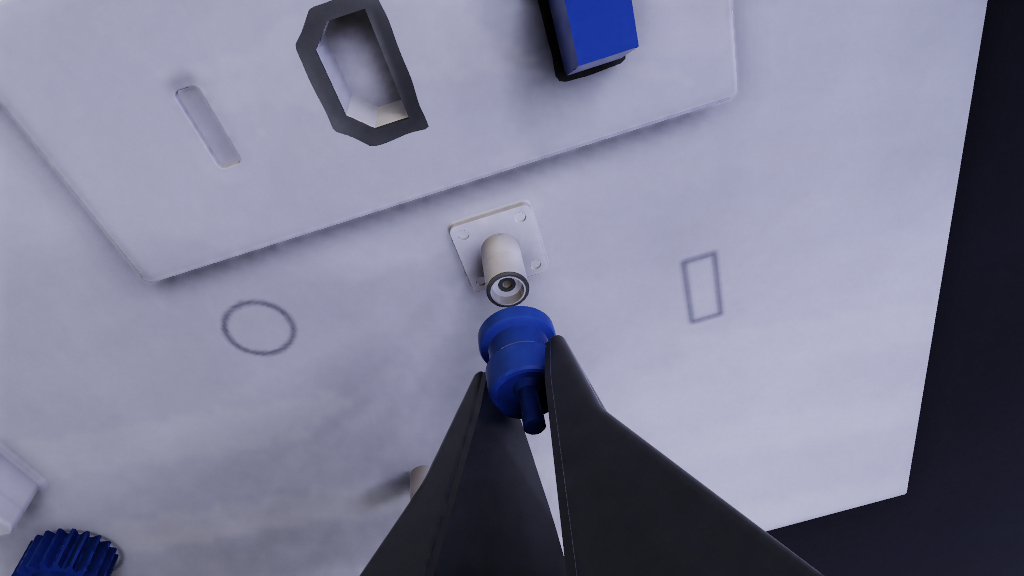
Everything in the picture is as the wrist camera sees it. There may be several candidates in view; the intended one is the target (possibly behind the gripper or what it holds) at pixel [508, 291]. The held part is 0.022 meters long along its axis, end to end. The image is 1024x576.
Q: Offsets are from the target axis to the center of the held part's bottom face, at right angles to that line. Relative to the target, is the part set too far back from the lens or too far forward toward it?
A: Too far back from the lens, 2 mm.
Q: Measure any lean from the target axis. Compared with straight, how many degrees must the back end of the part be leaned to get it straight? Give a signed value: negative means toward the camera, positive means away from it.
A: -3°
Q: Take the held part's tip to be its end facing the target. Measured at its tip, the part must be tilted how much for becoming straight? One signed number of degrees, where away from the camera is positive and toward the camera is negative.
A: +3°
